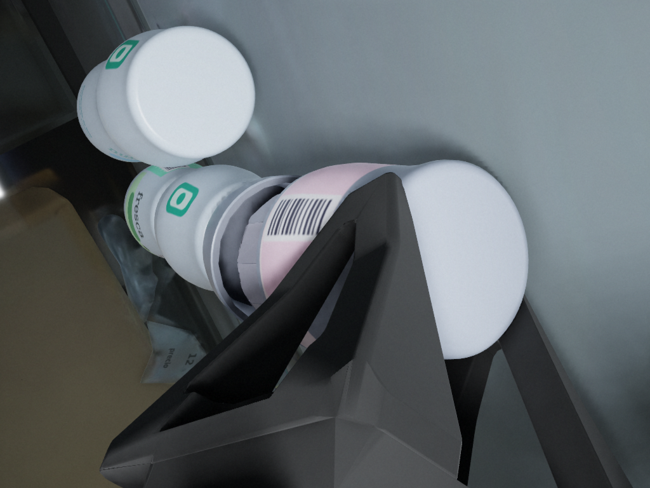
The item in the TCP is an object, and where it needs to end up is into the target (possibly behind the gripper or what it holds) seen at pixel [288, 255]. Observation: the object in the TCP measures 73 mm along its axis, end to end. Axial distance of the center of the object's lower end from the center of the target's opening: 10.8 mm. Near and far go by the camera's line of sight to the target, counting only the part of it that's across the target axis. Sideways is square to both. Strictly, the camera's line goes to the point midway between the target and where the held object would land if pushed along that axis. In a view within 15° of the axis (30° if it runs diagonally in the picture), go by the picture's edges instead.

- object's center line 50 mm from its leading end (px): [401, 259]
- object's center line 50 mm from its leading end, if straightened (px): [382, 292]
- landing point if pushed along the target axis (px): [289, 256]
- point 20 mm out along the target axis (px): [314, 265]
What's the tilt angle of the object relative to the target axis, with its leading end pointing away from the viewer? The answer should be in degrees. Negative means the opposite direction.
-3
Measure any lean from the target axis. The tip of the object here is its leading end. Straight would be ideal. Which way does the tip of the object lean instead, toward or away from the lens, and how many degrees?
Toward the lens, 3°
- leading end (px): [302, 261]
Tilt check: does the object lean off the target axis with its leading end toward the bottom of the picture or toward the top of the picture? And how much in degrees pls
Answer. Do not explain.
down, 11°
